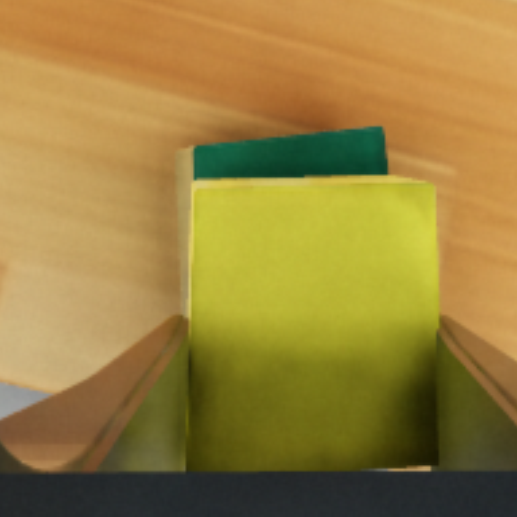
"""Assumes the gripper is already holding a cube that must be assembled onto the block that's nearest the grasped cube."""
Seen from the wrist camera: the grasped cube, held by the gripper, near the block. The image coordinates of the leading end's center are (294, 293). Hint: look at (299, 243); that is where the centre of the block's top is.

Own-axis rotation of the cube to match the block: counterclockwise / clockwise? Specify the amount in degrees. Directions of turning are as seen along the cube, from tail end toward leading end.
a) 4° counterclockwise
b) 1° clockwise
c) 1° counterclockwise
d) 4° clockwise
a
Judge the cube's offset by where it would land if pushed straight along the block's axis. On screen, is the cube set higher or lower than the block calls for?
lower
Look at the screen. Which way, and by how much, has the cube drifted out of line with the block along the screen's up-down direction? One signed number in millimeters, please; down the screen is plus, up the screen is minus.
+6.1 mm
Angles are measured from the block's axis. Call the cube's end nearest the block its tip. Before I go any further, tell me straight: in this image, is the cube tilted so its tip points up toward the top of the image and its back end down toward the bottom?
Yes
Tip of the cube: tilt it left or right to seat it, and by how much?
Left by 5°
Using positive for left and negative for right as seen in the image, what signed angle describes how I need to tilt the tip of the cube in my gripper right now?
5°
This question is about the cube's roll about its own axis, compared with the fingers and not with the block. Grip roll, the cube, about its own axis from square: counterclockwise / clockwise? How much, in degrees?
1° counterclockwise
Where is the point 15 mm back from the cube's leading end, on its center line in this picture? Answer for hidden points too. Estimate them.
(305, 308)
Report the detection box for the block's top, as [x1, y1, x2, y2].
[192, 124, 408, 376]
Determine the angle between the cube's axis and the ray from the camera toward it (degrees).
8
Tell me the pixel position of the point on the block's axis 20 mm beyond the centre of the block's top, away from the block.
(327, 251)
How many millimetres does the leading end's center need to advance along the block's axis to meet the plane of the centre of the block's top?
Hard to tell when looking along the axis: about 0 to 16 mm. A side view would help.
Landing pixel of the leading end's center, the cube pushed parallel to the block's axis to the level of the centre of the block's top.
(292, 292)
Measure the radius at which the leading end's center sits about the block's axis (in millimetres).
6.1
